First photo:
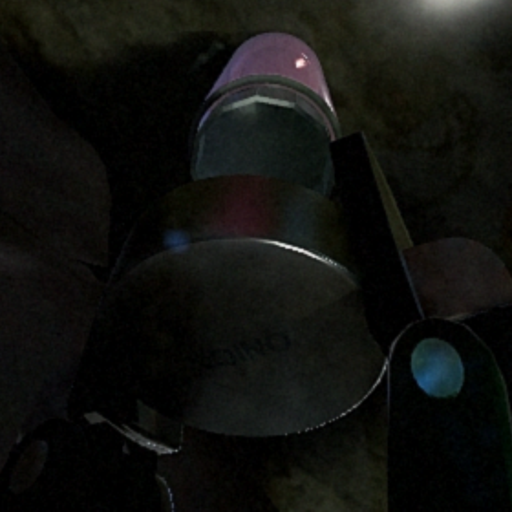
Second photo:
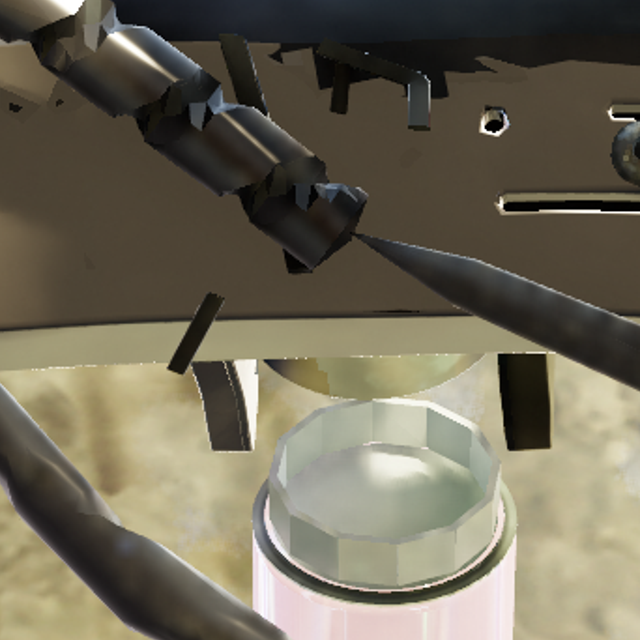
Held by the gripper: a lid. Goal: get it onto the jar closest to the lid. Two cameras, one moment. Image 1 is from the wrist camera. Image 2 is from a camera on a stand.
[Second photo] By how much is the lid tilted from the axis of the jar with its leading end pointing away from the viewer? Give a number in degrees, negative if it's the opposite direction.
10.2
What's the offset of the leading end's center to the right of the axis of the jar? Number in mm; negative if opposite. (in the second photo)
-1
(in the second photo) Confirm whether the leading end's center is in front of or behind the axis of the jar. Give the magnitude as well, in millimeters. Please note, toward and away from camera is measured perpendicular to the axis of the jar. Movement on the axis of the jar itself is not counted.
in front, 2 mm
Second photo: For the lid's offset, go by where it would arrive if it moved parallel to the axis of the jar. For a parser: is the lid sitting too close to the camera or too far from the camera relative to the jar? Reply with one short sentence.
It is too close to the camera.
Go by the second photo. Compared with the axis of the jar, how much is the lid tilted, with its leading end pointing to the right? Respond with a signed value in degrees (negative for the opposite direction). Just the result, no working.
4.9
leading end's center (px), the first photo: [248, 276]
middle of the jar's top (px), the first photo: [262, 167]
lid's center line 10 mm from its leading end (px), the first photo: [242, 332]
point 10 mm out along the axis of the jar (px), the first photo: [260, 186]
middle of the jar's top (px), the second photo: [384, 468]
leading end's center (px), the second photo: [377, 296]
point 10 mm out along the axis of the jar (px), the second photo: [384, 420]
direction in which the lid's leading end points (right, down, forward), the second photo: [0.07, 0.61, 0.79]
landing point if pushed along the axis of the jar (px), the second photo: [375, 476]
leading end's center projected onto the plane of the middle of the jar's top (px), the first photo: [261, 176]
